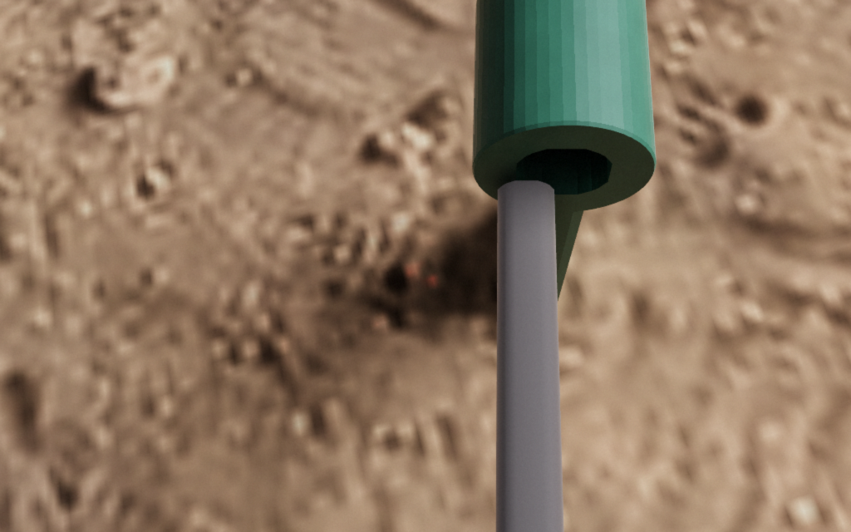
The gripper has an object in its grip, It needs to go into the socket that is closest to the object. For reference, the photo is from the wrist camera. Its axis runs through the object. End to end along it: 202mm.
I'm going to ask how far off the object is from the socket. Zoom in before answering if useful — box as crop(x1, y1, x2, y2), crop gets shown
crop(400, 110, 700, 410)
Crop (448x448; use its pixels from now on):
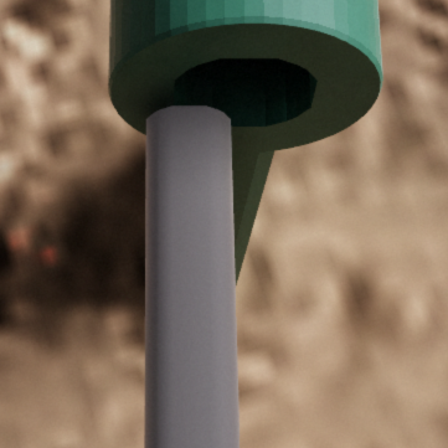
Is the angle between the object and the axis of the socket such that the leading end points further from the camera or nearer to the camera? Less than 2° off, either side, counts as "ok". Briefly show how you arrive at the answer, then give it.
If it were straight, the object would be seen about 62° from end-on
It's seen about 59° from end-on
Its back end leans 62 - 59 = 3° nearer to the camera, so its leading end points further from the camera
So: further
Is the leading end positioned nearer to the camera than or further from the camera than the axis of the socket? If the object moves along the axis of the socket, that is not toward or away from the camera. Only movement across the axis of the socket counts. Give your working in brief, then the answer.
Leading end at (187, 128), socket at (243, 94)
Gap along the axis ≈ 1.4 mm
Pushed straight in, it lands at (187, 117)
Its miss has a component of 21.6 px further from the camera
Scale that way ≈ 4.35 px/mm
Offset = 21.6 / 4.35 = 5.0 mm
So: further
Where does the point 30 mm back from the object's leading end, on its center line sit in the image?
(190, 380)
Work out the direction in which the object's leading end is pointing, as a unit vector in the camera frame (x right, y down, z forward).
[0.04, -0.89, 0.45]
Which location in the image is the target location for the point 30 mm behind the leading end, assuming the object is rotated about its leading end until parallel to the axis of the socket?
(188, 387)
